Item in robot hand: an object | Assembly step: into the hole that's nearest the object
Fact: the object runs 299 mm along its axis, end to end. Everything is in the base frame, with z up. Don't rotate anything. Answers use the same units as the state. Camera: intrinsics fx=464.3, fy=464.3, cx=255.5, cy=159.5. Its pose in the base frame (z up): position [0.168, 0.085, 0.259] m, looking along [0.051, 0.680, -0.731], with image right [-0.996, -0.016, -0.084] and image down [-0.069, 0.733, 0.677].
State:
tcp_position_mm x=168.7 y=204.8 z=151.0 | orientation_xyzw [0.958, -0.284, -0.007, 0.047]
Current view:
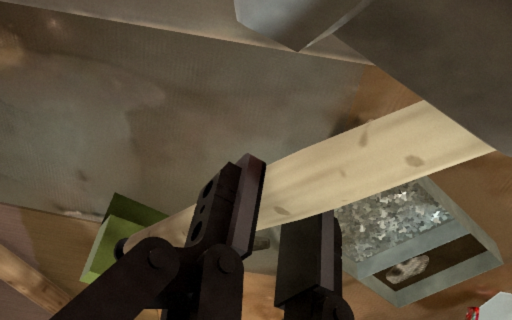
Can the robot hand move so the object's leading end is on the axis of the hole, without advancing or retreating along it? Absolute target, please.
x=167.3 y=205.1 z=149.4

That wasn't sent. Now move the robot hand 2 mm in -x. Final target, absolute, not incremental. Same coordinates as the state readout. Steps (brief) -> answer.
Now at x=168.7 y=204.8 z=151.0
Move by x=-2.0 y=0.0 z=0.0
x: 168.7 - 2.0 = 166.7
y: 204.8 + 0.0 = 204.8
z: 151.0 + 0.0 = 151.0
Answer: x=166.7 y=204.8 z=151.0
